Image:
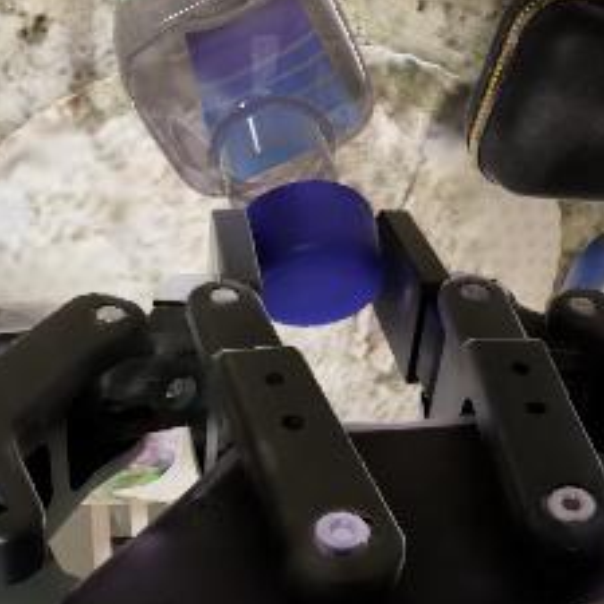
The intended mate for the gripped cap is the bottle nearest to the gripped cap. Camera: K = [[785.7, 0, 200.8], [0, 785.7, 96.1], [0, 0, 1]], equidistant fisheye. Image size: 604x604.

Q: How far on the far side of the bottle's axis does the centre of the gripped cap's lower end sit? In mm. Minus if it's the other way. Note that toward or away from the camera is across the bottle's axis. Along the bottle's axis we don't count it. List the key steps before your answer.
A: Leading end at [305, 227], bottle at [284, 190]
Gap along the axis ≈ 7.7 mm
Pushed straight on, it lands at [298, 205]
Its miss has a component of 18.9 px to the far side
Scale that way ≈ 3.34 px/mm
Offset = 18.9 / 3.34 = 5.7 mm
Answer: 5.7
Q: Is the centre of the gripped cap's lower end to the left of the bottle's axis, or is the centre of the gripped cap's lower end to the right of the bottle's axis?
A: Right
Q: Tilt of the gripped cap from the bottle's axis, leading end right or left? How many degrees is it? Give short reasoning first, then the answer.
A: Leading end at [305, 227]
10 mm back along its center line: [310, 262]
If it were straight, that would be at [315, 257]
The difference has a component of 6.3 px left
At about 4.71 px/mm, that's 6.3 / 4.71 = 1.3 mm
Its rear end leans asin(1.3 / 10) = 7° that way, so its leading end points right
Answer: 7° right
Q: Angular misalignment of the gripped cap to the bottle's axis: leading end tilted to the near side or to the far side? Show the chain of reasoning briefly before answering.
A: Leading end at [305, 227]
10 mm back along its center line: [310, 262]
If it were straight, that would be at [315, 257]
The difference has a component of 3.5 px to the far side
At about 3.28 px/mm, that's 3.5 / 3.28 = 1.1 mm
Its rear end leans asin(1.1 / 10) = 6° that way, so its leading end points to the near side
Answer: Near side
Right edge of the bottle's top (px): [338, 172]
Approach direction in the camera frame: [-0.11, -0.52, 0.85]
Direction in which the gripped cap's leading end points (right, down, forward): [-0.01, -0.63, 0.77]
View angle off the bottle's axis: 40°
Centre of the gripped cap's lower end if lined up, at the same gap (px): [290, 211]
